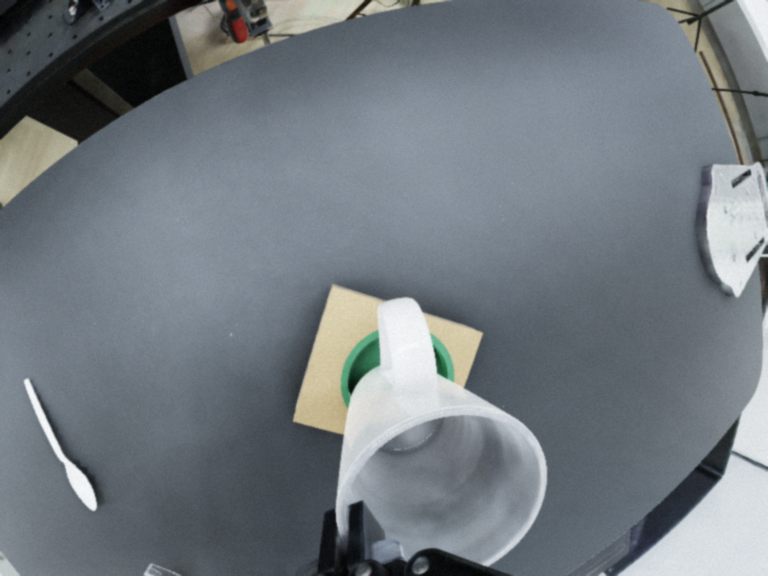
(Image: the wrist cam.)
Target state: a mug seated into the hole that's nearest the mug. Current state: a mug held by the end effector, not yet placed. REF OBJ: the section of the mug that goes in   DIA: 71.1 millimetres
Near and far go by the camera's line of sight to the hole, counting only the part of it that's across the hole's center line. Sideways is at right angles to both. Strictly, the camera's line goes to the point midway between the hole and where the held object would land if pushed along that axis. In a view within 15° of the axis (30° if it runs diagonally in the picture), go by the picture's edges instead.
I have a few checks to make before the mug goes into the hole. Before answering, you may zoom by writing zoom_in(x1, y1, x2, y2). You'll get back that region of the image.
zoom_in(270, 206, 640, 576)
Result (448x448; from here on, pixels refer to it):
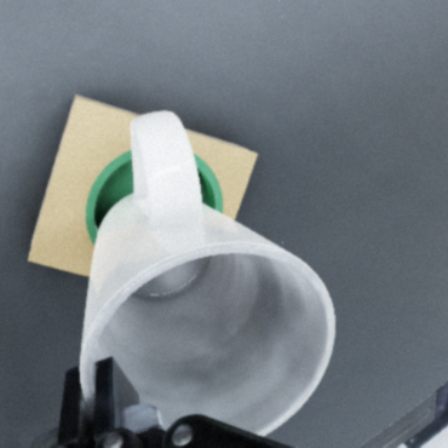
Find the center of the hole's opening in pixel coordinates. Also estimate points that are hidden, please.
(156, 213)
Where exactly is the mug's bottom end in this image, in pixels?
(155, 245)
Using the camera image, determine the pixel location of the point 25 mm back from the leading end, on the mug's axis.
(162, 259)
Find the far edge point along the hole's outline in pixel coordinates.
(182, 260)
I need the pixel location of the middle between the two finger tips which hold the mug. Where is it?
(102, 382)
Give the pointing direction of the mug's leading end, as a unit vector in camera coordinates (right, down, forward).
[-0.11, 0.01, 0.99]
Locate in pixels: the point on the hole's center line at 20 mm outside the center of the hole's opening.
(163, 224)
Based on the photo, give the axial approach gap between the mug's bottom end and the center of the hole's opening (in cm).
0.56 cm
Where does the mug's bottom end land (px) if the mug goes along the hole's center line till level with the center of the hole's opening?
(153, 241)
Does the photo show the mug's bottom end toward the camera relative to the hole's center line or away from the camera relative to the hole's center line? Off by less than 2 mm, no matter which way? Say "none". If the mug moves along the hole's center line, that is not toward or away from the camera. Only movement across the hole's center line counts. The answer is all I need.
Away
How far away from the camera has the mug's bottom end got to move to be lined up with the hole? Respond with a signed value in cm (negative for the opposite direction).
-1.51
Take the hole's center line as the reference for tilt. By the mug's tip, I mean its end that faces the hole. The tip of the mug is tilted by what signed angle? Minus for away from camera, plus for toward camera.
-5°
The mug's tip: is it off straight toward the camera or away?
Away, by 5°.
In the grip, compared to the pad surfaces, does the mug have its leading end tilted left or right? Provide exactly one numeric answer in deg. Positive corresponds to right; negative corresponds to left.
-4
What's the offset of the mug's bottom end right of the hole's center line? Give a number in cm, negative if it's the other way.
-0.95
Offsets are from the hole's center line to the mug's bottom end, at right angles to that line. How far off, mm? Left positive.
9.5 mm
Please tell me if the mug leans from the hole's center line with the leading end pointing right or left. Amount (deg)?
0°
